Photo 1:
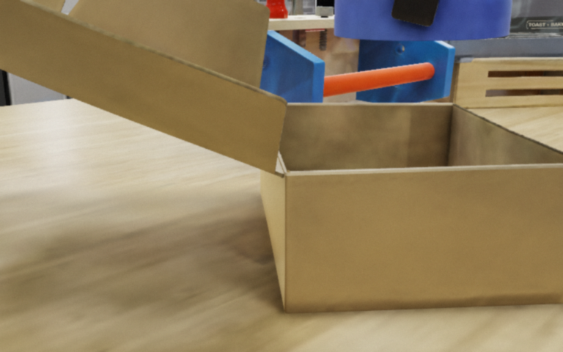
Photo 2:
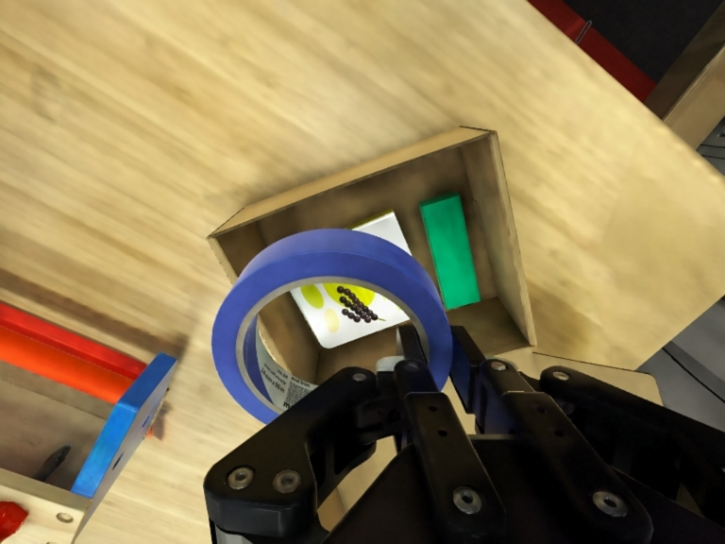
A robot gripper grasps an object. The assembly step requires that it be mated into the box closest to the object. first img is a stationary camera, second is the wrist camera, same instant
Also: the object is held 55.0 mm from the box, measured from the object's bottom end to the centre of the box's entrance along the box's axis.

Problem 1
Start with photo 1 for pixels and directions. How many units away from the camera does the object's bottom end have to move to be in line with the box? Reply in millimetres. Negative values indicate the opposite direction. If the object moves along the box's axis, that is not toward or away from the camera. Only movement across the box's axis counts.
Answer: -26
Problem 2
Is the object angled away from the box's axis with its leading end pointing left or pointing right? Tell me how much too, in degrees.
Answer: 2° right
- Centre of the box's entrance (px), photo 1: (386, 130)
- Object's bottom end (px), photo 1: (419, 33)
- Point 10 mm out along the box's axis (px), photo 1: (387, 113)
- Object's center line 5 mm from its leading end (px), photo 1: (419, 25)
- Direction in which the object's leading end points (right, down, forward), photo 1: [0.02, 0.95, 0.30]
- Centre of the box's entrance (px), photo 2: (384, 298)
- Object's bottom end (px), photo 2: (336, 327)
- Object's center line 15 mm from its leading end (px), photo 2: (334, 347)
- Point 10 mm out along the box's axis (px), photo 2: (385, 306)
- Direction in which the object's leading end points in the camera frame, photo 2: [0.00, -0.45, 0.89]
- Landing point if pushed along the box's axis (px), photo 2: (342, 279)
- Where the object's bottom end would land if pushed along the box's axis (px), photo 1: (411, 122)
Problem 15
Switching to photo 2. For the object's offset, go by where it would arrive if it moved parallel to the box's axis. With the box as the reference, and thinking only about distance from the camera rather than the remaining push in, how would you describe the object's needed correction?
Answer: Further from the camera
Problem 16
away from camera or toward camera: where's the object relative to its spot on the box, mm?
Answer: toward camera, 14 mm
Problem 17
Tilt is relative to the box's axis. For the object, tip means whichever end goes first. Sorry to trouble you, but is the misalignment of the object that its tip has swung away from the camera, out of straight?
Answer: No
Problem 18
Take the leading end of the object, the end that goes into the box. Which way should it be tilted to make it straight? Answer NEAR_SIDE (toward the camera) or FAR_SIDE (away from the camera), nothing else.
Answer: FAR_SIDE
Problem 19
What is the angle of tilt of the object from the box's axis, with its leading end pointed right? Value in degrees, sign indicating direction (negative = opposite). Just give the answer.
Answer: 0
